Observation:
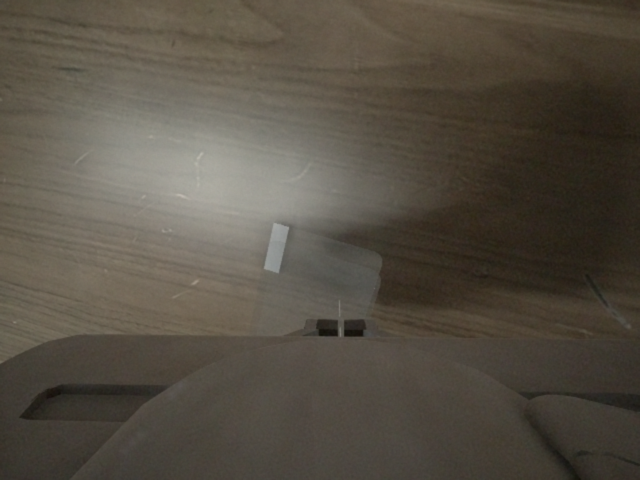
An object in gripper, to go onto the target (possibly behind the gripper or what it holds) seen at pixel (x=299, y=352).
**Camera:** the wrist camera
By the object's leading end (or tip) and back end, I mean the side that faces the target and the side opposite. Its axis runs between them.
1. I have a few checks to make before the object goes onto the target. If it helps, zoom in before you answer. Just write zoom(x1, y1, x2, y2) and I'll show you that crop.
zoom(140, 90, 530, 480)
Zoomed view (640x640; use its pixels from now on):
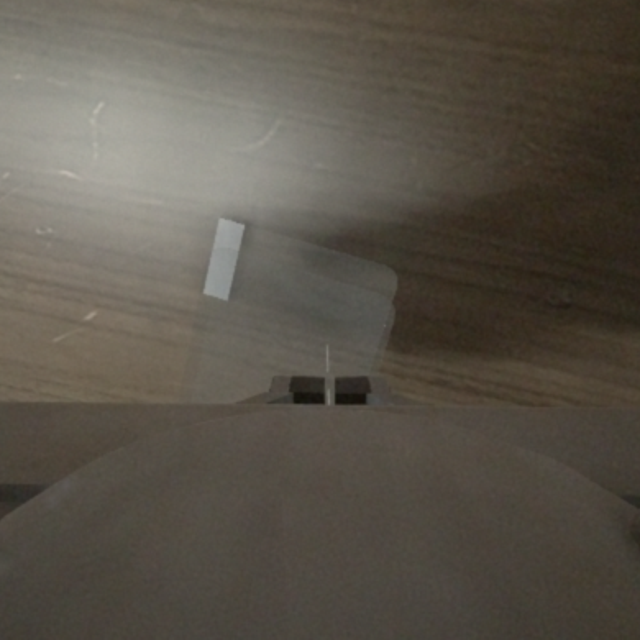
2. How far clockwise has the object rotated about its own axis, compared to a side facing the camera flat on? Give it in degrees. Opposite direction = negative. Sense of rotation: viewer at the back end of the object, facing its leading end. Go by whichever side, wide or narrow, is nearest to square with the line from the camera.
-11
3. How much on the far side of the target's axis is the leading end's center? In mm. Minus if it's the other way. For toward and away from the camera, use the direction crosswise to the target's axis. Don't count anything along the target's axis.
0
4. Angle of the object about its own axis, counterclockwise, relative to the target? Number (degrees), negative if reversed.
1
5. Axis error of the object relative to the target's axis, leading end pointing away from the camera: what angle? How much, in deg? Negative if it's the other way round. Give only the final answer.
1
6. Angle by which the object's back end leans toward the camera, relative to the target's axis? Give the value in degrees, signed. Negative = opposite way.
1
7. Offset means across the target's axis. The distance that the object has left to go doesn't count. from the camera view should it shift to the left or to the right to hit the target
to the left
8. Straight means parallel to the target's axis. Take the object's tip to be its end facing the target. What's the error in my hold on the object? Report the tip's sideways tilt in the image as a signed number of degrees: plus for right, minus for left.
4°
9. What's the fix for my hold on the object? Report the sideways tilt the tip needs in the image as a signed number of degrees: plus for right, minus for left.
-4°
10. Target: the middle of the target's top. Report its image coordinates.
[261, 430]
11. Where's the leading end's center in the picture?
[251, 477]
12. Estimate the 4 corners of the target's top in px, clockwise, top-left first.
[219, 216], [403, 268], [296, 606], [150, 556]
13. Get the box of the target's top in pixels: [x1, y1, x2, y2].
[150, 216, 403, 606]
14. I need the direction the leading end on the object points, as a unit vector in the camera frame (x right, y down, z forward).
[0.24, -0.25, 0.94]
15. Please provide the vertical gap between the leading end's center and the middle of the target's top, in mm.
25 mm
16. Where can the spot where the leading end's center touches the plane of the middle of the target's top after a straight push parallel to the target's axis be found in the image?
[267, 433]
